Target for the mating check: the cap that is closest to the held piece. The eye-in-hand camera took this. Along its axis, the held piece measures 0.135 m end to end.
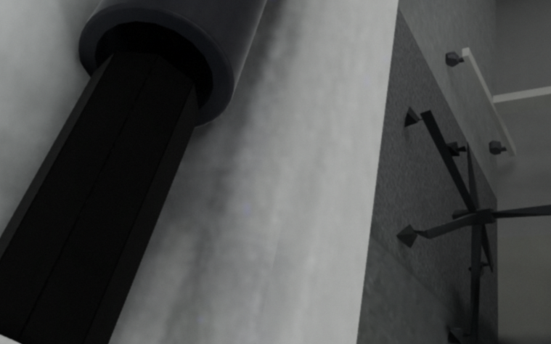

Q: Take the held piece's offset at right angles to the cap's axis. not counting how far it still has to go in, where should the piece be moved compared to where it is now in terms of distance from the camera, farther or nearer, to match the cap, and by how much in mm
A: nearer, 2 mm
